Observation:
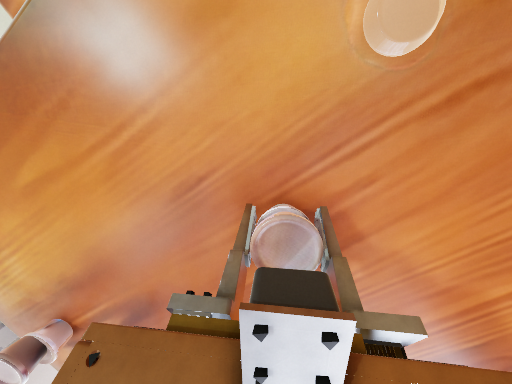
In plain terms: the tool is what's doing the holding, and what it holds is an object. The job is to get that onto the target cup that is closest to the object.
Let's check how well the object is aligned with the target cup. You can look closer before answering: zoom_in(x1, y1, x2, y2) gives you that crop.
zoom_in(220, 170, 340, 290)
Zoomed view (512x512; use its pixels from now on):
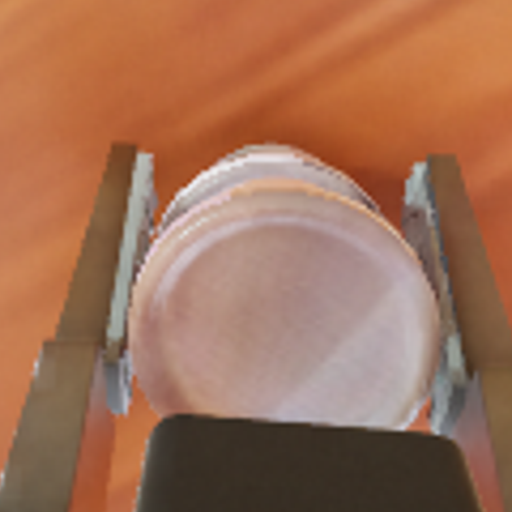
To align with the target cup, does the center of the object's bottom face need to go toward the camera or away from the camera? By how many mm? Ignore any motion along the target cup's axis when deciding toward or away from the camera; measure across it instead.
Away, 4.5 mm
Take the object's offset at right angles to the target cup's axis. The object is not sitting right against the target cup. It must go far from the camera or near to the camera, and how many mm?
Far from the camera, by 4.5 mm.
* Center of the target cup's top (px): (273, 278)
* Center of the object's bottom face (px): (276, 264)
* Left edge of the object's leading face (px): (182, 267)
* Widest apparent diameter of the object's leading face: 189 px
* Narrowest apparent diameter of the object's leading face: 174 px
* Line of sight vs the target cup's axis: 28.4 degrees
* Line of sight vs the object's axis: 23.2 degrees
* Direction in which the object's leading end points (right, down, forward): [0.12, -0.20, 0.97]
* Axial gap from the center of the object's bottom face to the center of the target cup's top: 3.8 mm
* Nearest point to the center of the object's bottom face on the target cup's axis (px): (273, 290)
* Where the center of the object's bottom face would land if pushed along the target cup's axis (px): (275, 254)
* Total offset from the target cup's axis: 4.5 mm
